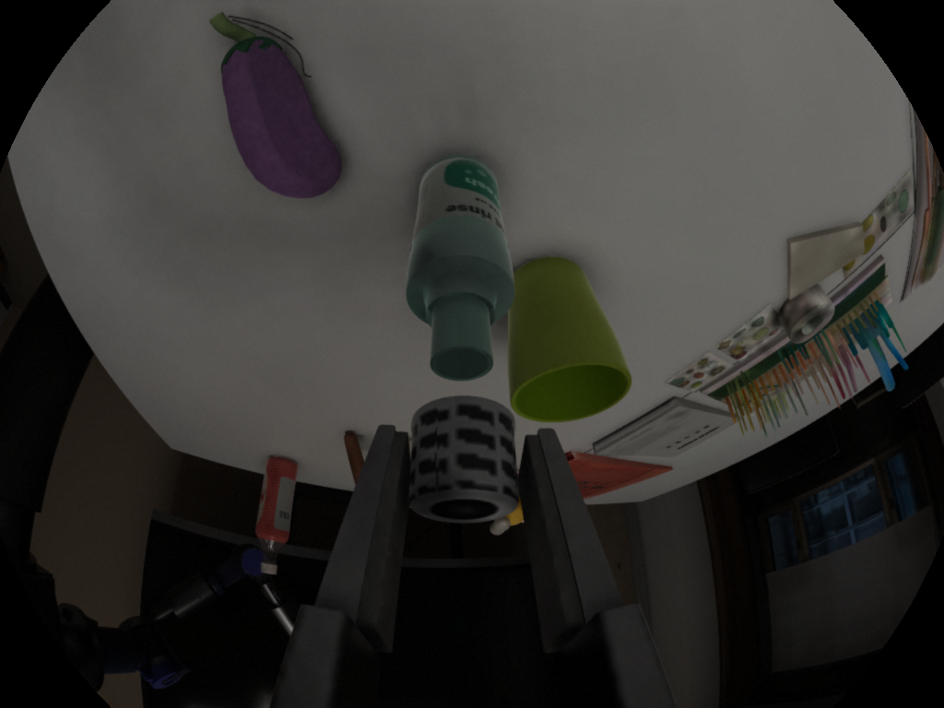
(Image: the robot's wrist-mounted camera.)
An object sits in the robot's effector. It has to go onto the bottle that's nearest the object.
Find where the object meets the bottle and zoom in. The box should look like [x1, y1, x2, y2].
[300, 280, 610, 590]
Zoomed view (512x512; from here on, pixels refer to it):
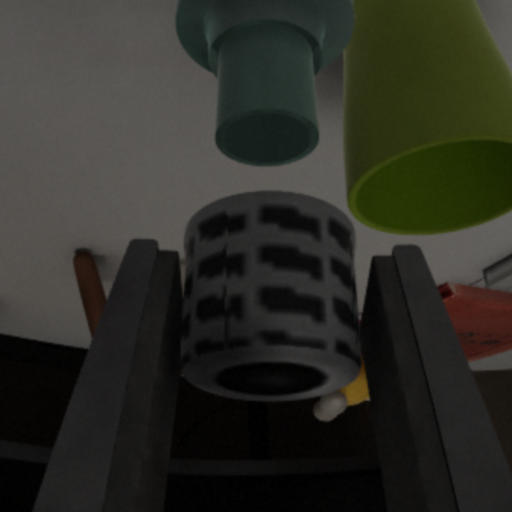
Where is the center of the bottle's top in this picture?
(267, 139)
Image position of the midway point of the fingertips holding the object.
(273, 294)
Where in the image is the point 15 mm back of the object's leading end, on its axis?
(270, 327)
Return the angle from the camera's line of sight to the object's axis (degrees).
58
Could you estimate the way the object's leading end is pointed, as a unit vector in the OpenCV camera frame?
[-0.02, -0.72, 0.69]
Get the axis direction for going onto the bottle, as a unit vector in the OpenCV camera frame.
[-0.03, -0.82, 0.58]
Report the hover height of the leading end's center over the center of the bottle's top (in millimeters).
24.0
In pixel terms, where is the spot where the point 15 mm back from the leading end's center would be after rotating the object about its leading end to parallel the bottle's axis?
(272, 332)
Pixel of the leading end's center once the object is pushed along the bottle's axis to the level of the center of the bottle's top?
(267, 119)
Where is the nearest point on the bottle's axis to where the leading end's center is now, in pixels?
(269, 257)
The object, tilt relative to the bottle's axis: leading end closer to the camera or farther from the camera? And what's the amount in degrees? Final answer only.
8° farther
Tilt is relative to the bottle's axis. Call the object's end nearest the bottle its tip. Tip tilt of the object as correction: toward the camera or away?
As correction, the tip should be tilted 8° toward the camera.
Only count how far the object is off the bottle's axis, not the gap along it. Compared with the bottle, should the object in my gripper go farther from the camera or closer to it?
It should go farther from the camera.
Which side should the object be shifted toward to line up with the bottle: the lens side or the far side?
the far side
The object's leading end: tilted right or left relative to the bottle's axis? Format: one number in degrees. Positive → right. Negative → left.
1
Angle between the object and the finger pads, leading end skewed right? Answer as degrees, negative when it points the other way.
-1
